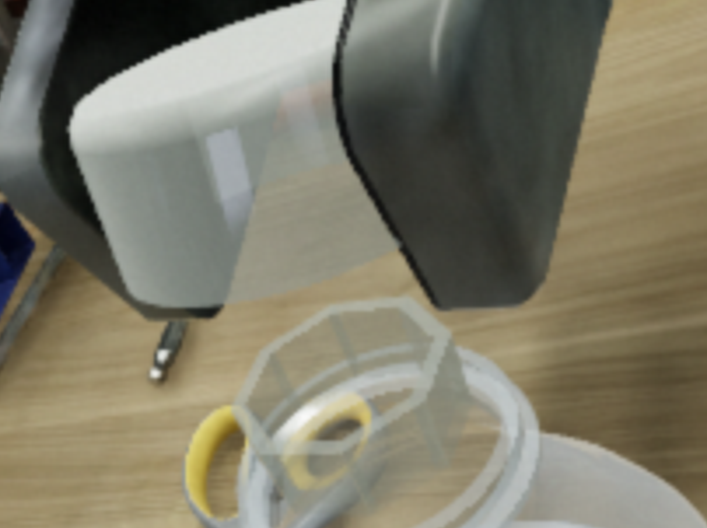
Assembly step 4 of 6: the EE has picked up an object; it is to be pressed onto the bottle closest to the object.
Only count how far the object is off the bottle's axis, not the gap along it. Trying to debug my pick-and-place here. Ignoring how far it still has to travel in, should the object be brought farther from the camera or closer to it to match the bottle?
Farther
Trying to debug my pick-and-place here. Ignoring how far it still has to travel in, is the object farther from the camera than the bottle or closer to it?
Closer
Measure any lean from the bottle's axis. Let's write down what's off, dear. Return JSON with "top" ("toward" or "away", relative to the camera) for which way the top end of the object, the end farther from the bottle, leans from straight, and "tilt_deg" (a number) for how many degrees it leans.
{"top": "away", "tilt_deg": 10}
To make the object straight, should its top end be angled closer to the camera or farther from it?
It should be angled closer to the camera.
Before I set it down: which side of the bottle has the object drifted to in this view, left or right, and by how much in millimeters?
Right, 1.2 millimeters
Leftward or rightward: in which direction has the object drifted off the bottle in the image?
Rightward
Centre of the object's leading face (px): (288, 225)
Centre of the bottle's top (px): (336, 372)
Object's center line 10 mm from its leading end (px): (248, 70)
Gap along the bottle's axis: 1.46 cm
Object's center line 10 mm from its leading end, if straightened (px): (229, 87)
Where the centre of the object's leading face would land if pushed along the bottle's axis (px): (354, 378)
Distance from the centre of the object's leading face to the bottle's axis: 0.22 cm
